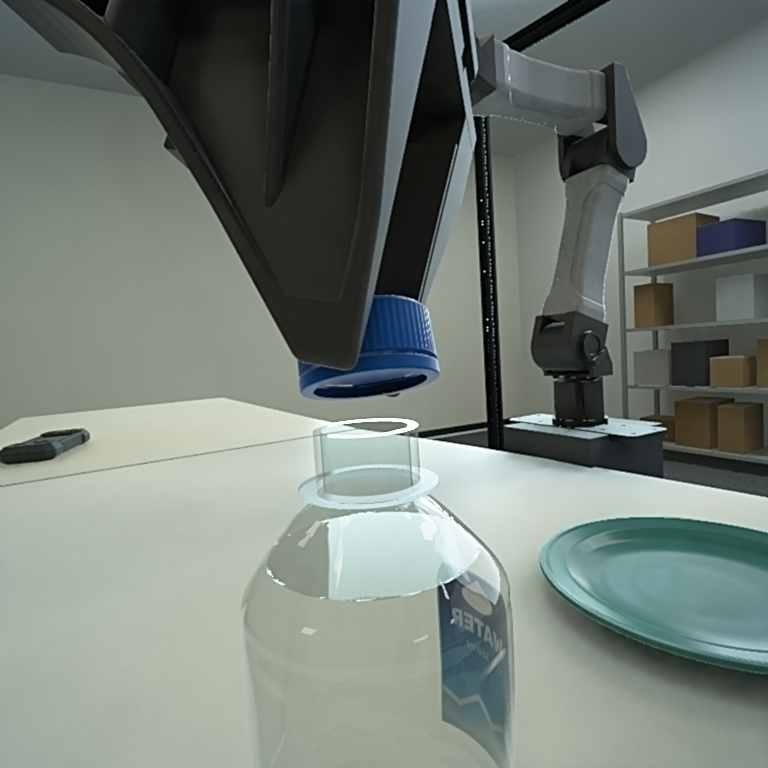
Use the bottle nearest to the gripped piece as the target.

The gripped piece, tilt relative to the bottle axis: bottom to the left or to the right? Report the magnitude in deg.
right, 4°
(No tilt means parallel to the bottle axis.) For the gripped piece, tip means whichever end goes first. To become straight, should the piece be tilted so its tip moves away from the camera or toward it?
It should be tilted so its tip moves away from the camera.
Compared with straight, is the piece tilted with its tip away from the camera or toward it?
It's tilted with its tip toward the camera.
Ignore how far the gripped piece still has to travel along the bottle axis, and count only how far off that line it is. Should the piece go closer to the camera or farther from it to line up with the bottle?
Farther
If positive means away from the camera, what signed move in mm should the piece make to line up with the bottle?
+5 mm
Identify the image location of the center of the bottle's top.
[365, 427]
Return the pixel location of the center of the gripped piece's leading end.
[370, 386]
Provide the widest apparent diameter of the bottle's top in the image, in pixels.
105 px
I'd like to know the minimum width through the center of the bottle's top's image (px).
16 px
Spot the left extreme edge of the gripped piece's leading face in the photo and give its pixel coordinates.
[300, 395]
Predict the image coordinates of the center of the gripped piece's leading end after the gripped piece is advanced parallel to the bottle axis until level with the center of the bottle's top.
[373, 430]
